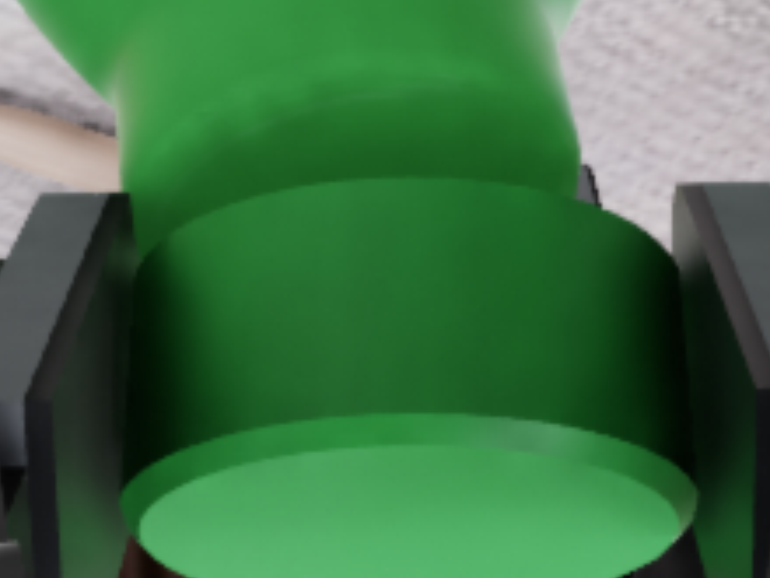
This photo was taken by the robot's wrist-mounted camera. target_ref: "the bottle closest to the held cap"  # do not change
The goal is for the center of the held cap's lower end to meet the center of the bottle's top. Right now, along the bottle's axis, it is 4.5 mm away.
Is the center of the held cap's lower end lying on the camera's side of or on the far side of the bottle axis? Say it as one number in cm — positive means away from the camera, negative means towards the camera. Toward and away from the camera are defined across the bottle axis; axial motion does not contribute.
0.47
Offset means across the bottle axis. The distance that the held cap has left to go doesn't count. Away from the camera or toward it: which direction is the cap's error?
Away from the camera.
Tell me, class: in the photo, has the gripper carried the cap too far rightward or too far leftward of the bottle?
It has carried it too far rightward.
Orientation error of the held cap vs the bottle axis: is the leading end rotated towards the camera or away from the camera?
Towards
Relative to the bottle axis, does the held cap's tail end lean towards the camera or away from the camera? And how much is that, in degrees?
8° away
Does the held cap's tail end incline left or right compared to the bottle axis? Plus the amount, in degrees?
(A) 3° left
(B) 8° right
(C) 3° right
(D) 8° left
D
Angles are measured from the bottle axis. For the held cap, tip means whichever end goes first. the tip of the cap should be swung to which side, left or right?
left
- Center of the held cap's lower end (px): (407, 297)
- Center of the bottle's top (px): (358, 217)
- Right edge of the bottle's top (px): (582, 182)
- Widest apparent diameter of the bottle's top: 454 px
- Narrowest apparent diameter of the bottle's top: 253 px
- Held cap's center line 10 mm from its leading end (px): (408, 430)
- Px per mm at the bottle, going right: 13.7
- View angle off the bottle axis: 56°
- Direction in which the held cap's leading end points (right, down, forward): [-0.01, -0.84, 0.55]
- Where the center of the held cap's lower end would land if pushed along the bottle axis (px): (399, 246)
